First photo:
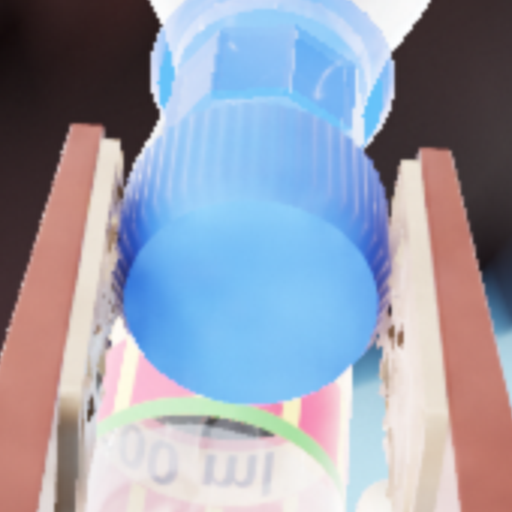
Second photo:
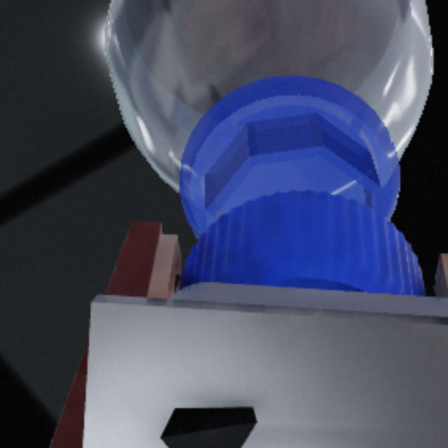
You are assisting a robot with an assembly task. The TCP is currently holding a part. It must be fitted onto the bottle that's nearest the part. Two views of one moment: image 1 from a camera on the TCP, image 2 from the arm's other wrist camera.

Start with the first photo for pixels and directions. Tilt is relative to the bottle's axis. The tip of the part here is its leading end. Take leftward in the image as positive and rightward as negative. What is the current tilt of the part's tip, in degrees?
3°
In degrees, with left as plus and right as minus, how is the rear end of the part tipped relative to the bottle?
-3°
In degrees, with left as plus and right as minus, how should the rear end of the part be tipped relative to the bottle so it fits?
+3°
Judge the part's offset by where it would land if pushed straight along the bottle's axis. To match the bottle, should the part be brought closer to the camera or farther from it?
Farther
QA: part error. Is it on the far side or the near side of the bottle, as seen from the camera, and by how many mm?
Near side, 3.0 mm
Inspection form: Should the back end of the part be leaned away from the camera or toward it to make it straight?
The back end should be leaned 7° away from the camera.
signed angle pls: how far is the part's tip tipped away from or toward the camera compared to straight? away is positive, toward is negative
+7°
